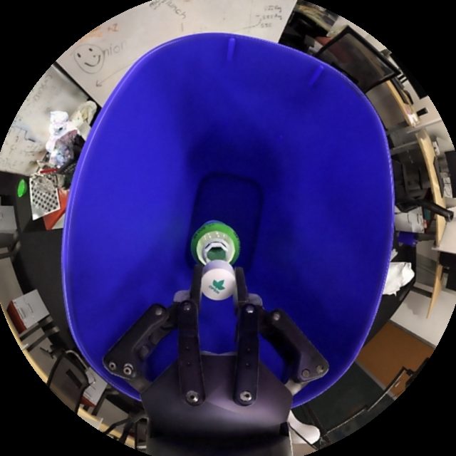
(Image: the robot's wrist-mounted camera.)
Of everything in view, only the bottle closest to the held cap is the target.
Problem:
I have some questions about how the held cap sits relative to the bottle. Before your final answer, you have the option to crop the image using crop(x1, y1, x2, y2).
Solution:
crop(170, 220, 270, 320)
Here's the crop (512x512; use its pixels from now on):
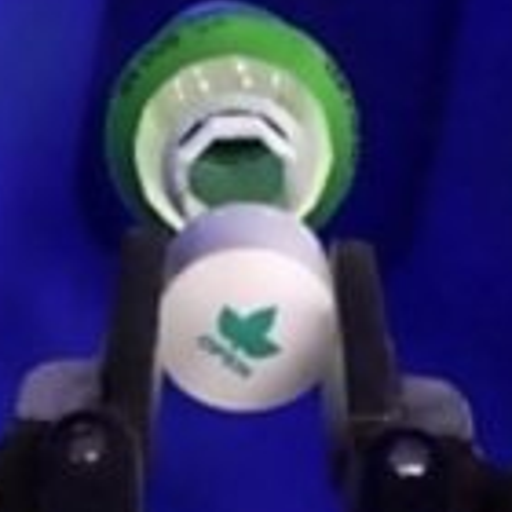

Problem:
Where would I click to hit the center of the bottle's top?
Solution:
(237, 189)

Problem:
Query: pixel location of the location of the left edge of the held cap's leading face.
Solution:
(161, 287)

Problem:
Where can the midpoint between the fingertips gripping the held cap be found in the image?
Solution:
(246, 269)

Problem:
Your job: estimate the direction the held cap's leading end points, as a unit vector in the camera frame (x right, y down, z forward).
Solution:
[-0.07, -0.15, 0.99]

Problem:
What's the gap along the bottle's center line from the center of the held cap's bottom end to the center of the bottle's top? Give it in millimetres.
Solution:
Hard to tell when looking along the axis: about 8 to 26 mm. A look from the side would help.

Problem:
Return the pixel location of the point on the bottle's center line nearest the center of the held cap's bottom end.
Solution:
(239, 207)

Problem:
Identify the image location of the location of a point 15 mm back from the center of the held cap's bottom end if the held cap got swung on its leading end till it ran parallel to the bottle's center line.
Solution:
(247, 311)

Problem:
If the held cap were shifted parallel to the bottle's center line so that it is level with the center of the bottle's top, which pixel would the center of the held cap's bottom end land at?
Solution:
(242, 256)

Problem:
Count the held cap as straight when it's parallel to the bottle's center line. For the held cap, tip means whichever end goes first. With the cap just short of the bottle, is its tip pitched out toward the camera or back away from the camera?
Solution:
Out toward the camera

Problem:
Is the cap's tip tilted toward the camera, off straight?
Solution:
Yes.

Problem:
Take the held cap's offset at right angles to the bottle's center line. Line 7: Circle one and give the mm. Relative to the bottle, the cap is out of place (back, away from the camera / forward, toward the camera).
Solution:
Back, away from the camera, 13.5 mm

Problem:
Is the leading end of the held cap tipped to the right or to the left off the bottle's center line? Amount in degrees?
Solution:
1.7° right
